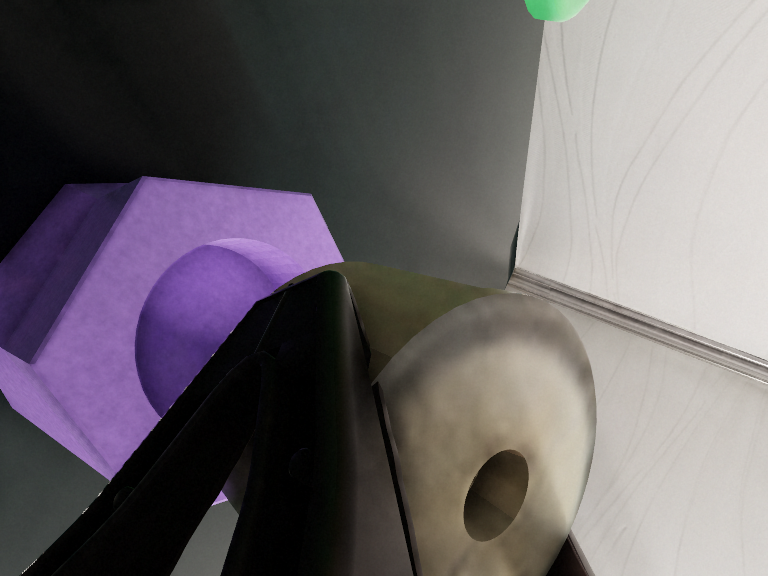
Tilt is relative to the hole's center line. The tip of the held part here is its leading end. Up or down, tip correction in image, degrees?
Down 11°
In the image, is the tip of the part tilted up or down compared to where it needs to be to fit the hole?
up
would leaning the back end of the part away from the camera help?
yes
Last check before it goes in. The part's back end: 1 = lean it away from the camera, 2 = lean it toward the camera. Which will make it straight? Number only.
1
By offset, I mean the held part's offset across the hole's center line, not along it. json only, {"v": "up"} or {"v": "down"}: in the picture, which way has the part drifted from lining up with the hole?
{"v": "down"}
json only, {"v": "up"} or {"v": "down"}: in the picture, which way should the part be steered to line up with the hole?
{"v": "up"}
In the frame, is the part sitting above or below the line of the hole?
Below
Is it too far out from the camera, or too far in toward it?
Too far in toward the camera, 1.3 mm.
